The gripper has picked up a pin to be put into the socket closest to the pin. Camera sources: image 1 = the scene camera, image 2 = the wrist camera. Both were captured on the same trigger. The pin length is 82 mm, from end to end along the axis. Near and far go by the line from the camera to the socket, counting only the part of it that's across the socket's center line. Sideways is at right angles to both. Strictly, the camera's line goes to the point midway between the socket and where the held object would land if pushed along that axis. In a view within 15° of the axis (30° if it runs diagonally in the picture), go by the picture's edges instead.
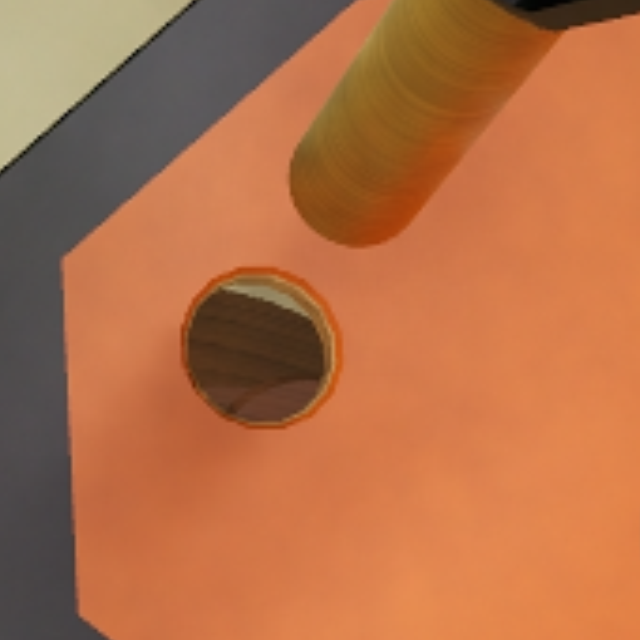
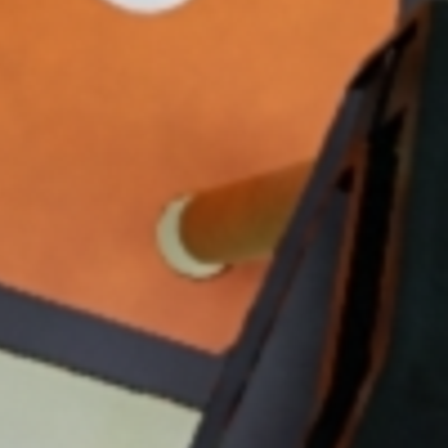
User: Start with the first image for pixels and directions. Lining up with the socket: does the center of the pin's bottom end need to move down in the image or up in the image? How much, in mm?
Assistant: down, 4.7 mm

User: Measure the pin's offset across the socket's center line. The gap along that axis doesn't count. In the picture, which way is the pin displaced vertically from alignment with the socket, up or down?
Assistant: Up
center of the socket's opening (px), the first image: (262, 347)
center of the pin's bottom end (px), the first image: (350, 188)
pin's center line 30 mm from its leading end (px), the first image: (465, 31)
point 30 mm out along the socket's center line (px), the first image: (397, 223)
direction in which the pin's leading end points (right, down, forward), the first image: [-0.13, 0.23, 0.96]
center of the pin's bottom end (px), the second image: (209, 229)
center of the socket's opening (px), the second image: (198, 235)
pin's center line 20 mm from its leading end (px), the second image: (270, 214)
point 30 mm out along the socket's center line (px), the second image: (270, 194)
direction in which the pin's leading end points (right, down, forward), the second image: [-0.30, 0.06, 0.95]
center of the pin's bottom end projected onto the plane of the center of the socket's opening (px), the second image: (165, 254)
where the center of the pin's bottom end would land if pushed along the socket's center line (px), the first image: (260, 275)
